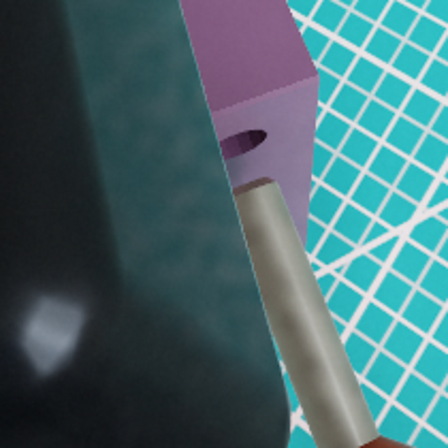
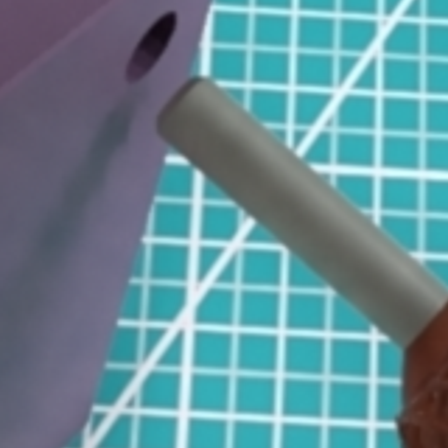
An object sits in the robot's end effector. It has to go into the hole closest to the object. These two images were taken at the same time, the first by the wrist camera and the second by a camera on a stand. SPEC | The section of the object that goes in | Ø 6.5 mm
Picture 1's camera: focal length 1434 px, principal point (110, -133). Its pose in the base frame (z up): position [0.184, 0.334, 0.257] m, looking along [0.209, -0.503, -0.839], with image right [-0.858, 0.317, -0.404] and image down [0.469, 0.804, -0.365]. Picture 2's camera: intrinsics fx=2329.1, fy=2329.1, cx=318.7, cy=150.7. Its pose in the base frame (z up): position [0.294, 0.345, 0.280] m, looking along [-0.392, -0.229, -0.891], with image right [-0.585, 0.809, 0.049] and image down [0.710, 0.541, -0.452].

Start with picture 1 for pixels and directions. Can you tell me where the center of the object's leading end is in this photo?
(246, 185)

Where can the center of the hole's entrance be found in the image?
(236, 145)

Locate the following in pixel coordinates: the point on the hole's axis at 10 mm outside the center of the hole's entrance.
(270, 230)

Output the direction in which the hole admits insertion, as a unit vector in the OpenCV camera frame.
[-0.32, -0.80, 0.50]

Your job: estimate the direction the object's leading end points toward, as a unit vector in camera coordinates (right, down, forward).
[-0.35, -0.89, 0.30]

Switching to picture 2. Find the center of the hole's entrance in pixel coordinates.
(151, 47)

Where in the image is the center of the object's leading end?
(174, 98)

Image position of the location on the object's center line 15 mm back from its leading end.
(307, 215)

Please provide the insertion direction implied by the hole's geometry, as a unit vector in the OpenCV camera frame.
[-0.81, -0.54, 0.23]

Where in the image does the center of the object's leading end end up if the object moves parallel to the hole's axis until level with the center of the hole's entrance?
(142, 76)

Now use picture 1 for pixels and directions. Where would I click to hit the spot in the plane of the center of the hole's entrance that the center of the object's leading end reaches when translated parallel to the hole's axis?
(234, 156)

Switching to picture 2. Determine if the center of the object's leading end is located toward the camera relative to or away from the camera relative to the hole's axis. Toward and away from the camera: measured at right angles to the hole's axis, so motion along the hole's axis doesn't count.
away

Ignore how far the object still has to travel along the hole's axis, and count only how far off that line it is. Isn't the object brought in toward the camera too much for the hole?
No

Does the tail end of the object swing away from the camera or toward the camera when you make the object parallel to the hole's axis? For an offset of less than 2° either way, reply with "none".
toward

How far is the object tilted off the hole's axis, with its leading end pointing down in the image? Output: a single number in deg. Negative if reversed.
-7.5

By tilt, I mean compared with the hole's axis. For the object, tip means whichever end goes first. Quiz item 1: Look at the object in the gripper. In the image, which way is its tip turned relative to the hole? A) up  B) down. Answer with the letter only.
A

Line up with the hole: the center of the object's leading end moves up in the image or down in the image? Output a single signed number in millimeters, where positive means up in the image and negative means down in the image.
2.4

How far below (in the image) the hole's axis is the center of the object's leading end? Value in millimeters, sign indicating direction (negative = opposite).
2.4

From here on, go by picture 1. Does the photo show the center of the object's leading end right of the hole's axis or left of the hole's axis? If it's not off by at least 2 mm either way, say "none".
none

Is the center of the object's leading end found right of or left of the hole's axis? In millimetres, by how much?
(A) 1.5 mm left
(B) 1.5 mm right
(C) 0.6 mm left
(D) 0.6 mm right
C
